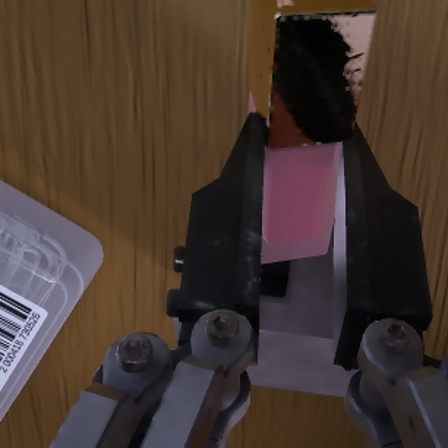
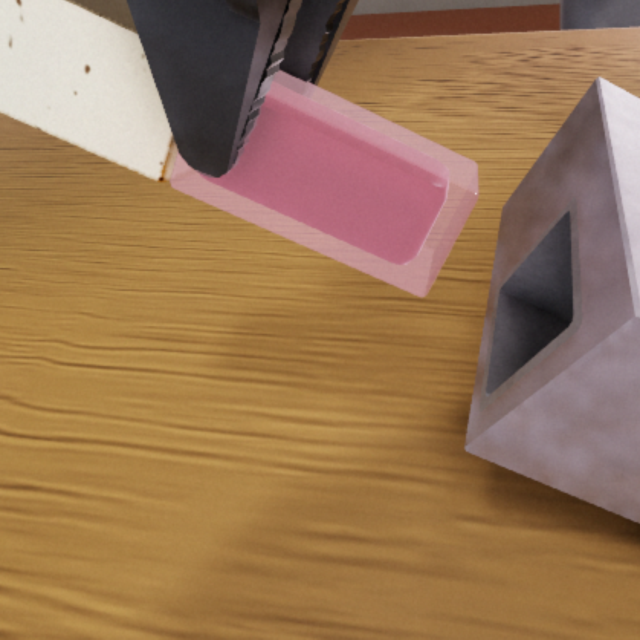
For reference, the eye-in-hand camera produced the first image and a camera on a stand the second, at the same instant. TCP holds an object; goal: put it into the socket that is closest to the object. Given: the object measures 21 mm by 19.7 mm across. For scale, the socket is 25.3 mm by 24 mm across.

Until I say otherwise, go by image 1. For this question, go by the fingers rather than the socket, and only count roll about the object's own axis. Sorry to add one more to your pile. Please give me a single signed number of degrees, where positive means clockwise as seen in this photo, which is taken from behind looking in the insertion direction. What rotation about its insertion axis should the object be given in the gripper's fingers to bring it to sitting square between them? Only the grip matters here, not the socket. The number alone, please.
13
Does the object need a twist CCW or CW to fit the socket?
It needs a 20° twist CW.
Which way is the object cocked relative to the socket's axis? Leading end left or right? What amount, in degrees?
0°
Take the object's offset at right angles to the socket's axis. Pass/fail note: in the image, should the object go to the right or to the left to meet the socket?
To the left
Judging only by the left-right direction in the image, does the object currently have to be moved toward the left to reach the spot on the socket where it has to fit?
Yes
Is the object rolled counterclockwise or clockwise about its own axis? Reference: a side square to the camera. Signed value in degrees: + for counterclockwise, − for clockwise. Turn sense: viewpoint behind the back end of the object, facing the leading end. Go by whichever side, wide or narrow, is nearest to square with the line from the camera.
18
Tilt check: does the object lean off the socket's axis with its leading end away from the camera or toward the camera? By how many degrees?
toward, 1°
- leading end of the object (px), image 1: [285, 230]
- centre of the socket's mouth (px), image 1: [251, 256]
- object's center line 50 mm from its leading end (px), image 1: [300, 99]
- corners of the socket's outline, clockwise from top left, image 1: [220, 216], [296, 227], [285, 298], [203, 286]
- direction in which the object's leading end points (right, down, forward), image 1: [-0.12, 0.61, 0.78]
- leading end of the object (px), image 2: [454, 227]
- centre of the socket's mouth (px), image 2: [528, 301]
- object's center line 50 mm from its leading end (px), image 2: [189, 105]
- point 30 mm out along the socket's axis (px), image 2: [365, 225]
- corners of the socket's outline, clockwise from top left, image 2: [570, 208], [573, 322], [484, 399], [499, 288]
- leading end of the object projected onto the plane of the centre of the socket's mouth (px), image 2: [530, 263]
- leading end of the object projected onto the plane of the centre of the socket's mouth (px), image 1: [282, 259]
